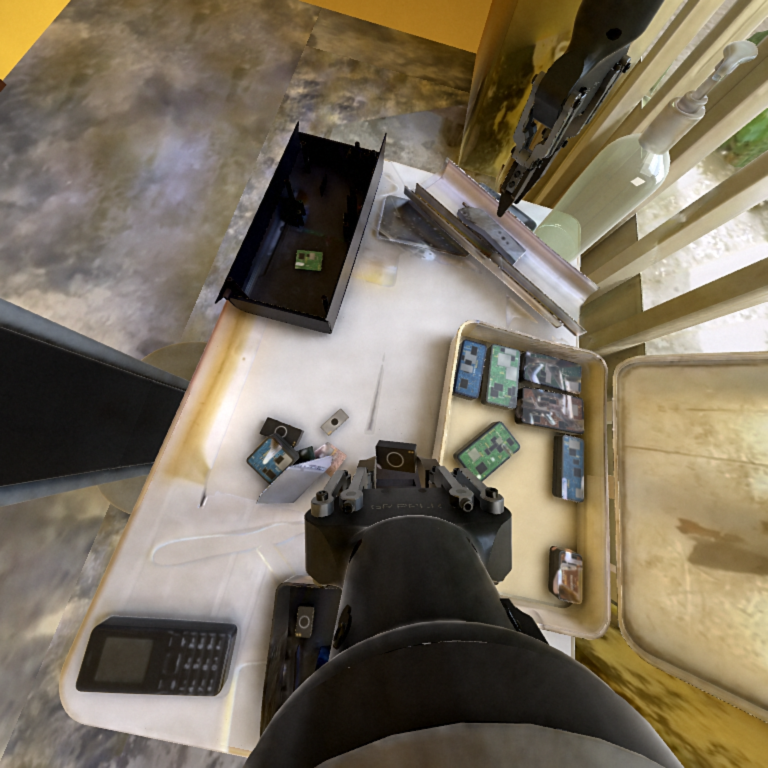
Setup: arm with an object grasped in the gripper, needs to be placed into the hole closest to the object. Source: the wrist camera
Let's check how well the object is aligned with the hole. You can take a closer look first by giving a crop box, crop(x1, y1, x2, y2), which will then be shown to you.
crop(360, 410, 460, 510)
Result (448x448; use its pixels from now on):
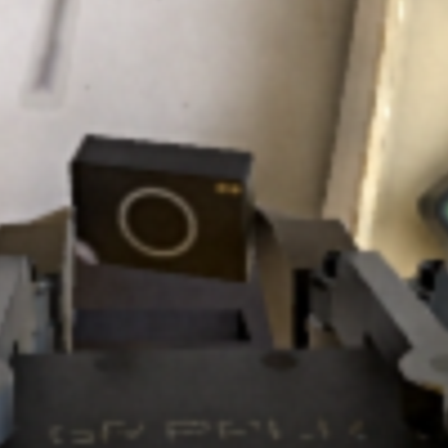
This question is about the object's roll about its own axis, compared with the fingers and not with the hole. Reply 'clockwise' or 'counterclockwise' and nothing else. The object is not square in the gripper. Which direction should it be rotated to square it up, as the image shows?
counterclockwise
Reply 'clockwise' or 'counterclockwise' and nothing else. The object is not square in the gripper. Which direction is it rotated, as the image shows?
clockwise
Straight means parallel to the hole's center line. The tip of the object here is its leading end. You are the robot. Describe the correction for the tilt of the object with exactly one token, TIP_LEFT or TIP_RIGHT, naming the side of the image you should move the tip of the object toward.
TIP_LEFT
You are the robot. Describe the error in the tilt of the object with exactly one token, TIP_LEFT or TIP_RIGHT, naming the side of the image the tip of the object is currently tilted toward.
TIP_RIGHT
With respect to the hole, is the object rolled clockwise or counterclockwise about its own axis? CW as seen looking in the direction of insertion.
clockwise
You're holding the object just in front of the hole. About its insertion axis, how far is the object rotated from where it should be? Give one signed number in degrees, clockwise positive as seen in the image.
+19°
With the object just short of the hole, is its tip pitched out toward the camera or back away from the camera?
Back away from the camera
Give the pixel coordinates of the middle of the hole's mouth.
(159, 325)
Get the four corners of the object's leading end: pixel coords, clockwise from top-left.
(89, 229), (255, 251), (247, 285), (74, 261)
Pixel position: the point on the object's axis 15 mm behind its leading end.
(162, 194)
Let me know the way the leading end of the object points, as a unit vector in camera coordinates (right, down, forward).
[0.05, 0.95, 0.32]
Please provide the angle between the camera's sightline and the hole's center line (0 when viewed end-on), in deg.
57
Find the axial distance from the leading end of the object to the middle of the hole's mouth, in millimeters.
16.0
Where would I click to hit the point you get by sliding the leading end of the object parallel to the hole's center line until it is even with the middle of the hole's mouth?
(160, 326)
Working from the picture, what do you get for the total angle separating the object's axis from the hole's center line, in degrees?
9
